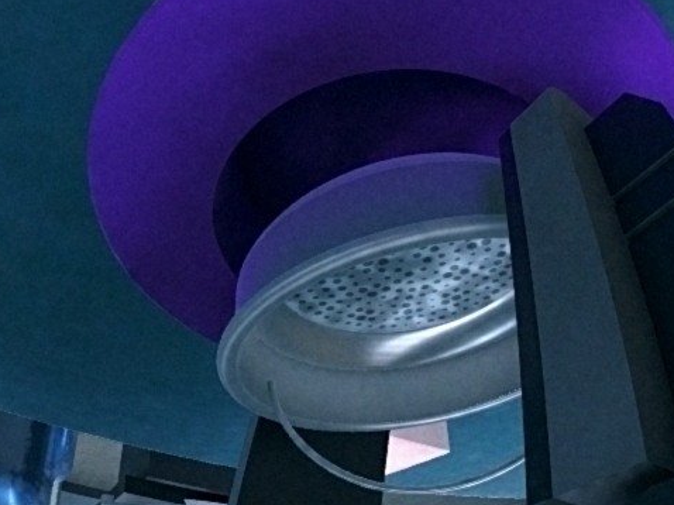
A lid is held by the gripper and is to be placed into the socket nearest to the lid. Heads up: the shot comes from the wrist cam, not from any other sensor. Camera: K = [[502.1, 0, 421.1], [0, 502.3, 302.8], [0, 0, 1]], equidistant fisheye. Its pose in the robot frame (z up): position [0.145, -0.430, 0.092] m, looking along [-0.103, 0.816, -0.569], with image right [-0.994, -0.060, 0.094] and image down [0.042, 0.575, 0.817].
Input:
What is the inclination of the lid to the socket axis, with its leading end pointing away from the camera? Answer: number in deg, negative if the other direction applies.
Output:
-5
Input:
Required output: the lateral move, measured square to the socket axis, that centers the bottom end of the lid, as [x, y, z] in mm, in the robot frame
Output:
[1.2, 0.4, 0.0]
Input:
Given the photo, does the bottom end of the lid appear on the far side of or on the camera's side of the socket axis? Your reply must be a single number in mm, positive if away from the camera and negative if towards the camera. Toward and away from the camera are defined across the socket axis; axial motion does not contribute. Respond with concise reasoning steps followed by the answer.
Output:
Leading end at [412, 262], socket at [401, 236]
Gap along the axis ≈ 5.3 mm
Pushed straight in, it lands at [409, 234]
Its miss has a component of 1.5 px towards the camera
Scale that way ≈ 4.72 px/mm
Offset = 1.5 / 4.72 = 0.3 mm
So: -0.3
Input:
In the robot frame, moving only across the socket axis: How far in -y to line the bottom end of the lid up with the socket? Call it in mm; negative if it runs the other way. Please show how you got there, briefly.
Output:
Move right ≈ -1.3 mm, along [-0.99, -0.10, 0.00]
Move away from the camera ≈ 0.3 mm, along [-0.10, 0.99, 0.00]
y: -1.3 × -0.1 + 0.3 × 0.99 = 0.4 mm
So: -0.4
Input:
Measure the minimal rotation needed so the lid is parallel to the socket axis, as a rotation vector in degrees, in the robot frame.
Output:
[4, 6, 0]
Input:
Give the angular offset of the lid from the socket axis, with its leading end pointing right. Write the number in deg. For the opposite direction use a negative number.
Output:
-6
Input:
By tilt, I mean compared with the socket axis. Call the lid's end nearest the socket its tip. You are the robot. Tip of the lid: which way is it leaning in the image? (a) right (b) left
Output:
b
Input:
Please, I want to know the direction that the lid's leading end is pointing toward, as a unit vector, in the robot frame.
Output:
[0.10, -0.07, -0.99]
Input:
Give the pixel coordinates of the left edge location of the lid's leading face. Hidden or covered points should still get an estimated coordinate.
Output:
[262, 291]
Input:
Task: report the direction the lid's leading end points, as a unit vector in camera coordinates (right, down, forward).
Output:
[-0.19, -0.85, 0.50]
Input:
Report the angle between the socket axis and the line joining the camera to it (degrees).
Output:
48°
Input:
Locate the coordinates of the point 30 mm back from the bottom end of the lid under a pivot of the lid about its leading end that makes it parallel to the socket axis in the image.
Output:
[436, 481]
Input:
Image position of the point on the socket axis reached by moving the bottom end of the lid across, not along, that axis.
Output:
[403, 264]
